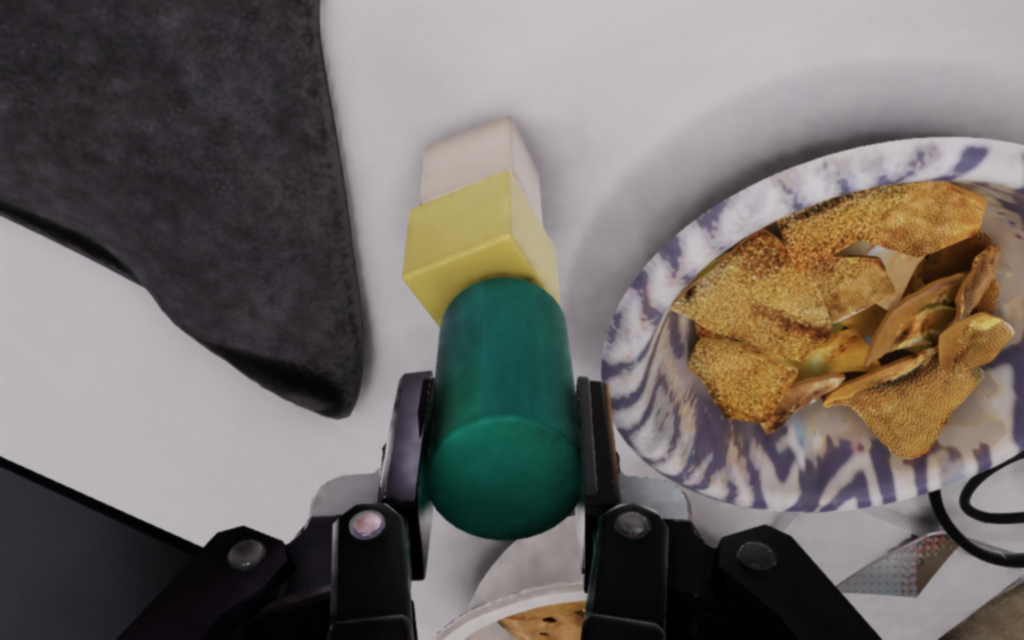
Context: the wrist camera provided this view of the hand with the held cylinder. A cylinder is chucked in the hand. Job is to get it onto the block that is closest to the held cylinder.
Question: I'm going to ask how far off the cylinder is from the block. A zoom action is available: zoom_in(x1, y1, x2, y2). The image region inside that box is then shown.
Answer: zoom_in(230, 50, 810, 630)
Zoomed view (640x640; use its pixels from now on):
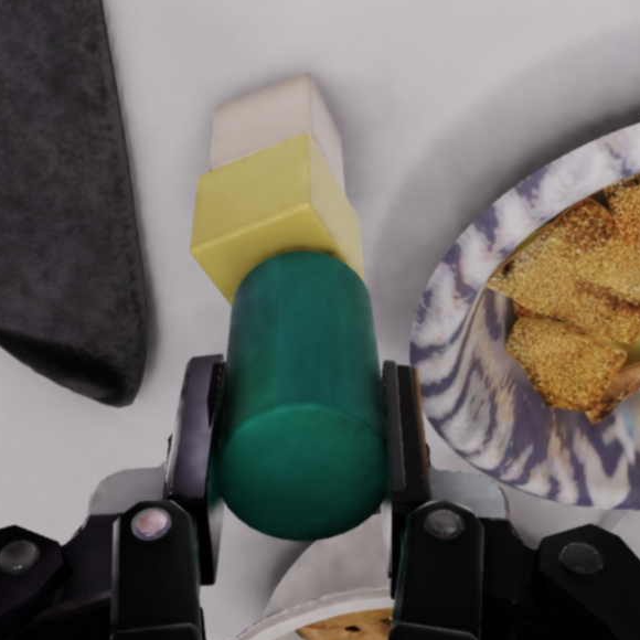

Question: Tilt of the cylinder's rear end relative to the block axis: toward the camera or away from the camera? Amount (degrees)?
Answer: toward, 14.1°

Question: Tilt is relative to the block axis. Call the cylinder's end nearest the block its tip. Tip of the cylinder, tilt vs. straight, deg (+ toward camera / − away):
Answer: -14.1°

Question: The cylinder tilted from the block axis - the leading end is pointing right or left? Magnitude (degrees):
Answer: left, 0.1°

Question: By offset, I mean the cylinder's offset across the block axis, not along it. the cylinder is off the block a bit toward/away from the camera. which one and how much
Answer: away, 4 mm

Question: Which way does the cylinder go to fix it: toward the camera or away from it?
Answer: Toward the camera, 4 mm.
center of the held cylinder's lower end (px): (301, 311)
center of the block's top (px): (279, 274)
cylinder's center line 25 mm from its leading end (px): (300, 374)
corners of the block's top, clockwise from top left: (187, 249), (310, 203), (367, 297), (251, 336)
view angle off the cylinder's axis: 29.8°
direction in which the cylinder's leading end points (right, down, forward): [0.00, -0.49, 0.87]
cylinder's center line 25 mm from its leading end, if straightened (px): (299, 397)
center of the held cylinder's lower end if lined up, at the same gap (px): (278, 296)
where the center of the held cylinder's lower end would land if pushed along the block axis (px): (302, 289)
